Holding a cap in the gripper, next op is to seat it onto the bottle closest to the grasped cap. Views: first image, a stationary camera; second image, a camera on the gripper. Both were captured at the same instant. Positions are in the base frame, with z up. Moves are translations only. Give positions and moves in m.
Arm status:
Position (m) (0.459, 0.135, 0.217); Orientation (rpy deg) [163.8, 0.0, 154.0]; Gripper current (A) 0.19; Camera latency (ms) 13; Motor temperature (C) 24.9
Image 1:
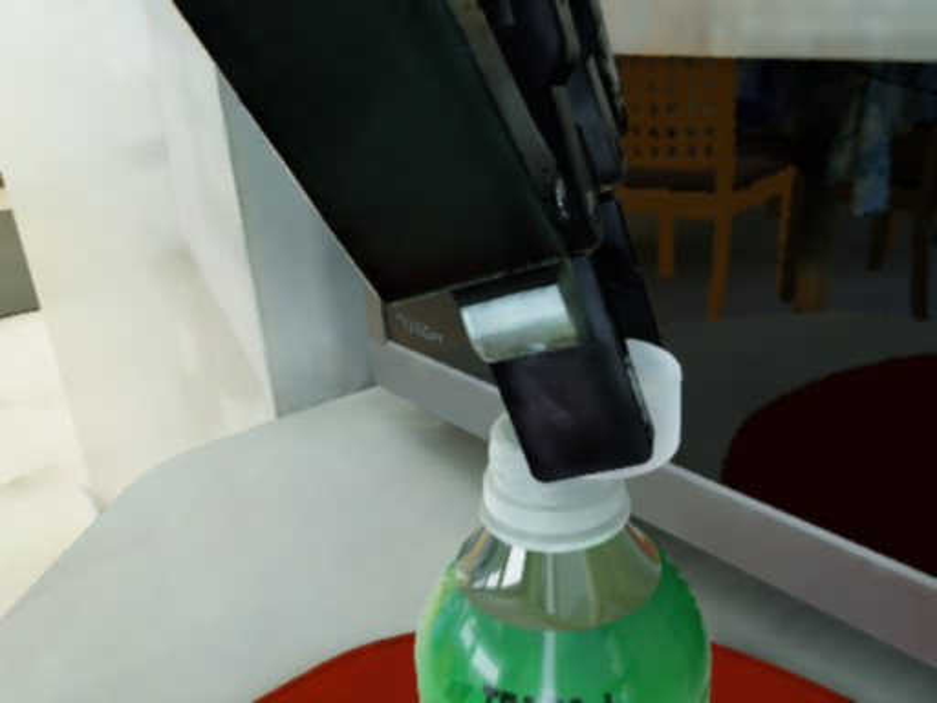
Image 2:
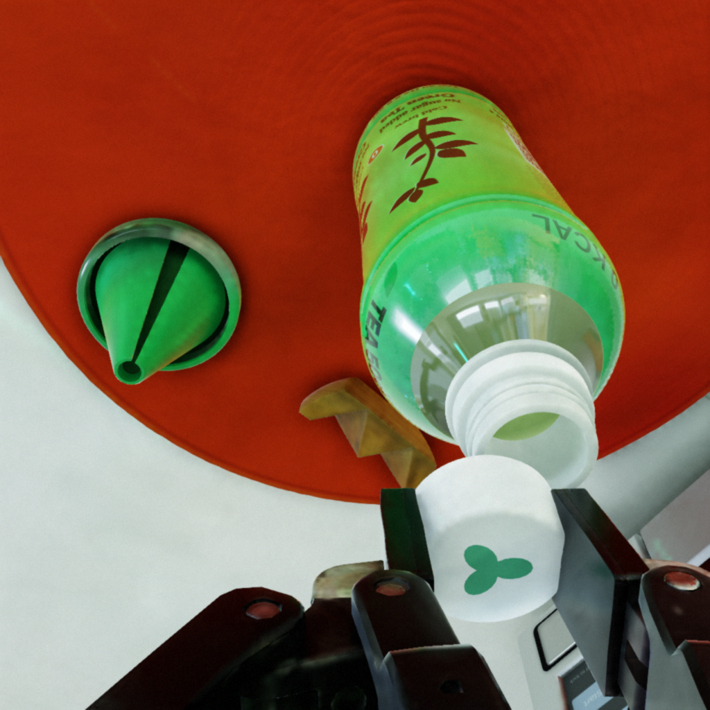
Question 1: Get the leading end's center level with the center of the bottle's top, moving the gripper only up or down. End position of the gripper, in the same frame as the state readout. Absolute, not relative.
(0.459, 0.135, 0.213)
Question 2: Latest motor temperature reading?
24.9 C
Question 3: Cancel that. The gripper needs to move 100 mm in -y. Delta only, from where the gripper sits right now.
(0.000, -0.100, 0.000)
